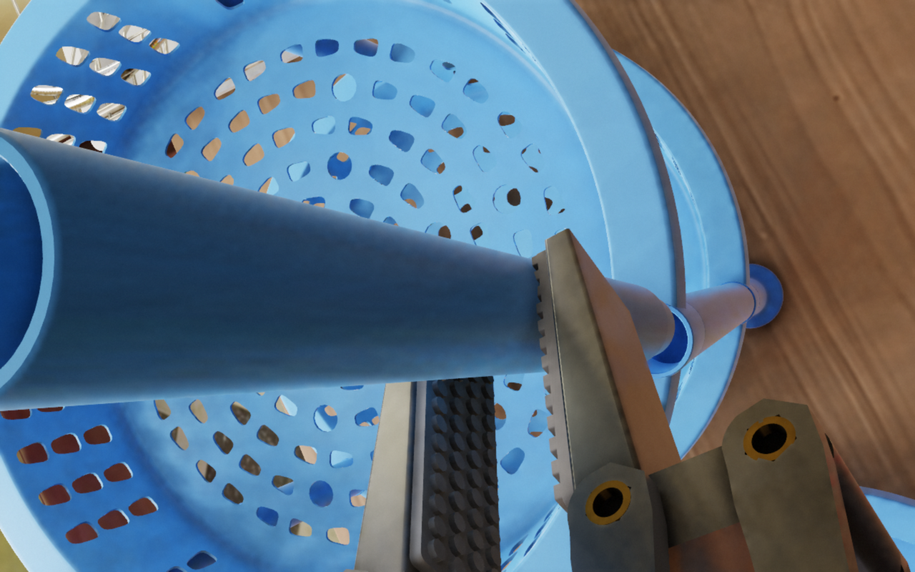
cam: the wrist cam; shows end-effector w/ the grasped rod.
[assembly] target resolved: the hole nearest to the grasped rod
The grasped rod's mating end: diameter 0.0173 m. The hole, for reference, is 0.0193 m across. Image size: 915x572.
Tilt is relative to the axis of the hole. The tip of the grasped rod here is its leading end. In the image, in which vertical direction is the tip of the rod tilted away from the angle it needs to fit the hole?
Down

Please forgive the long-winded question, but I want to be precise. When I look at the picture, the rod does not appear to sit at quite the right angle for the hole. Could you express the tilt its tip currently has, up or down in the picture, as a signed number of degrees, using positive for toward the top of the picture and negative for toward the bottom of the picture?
-5.0°

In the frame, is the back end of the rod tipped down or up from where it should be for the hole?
up

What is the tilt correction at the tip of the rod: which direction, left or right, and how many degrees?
Left, 3.2°

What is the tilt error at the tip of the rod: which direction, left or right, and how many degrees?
Right, 3.2°

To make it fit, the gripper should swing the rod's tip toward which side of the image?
Left

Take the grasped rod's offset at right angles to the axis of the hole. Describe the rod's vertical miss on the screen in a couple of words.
Too far up

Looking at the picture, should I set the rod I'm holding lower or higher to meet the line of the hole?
lower
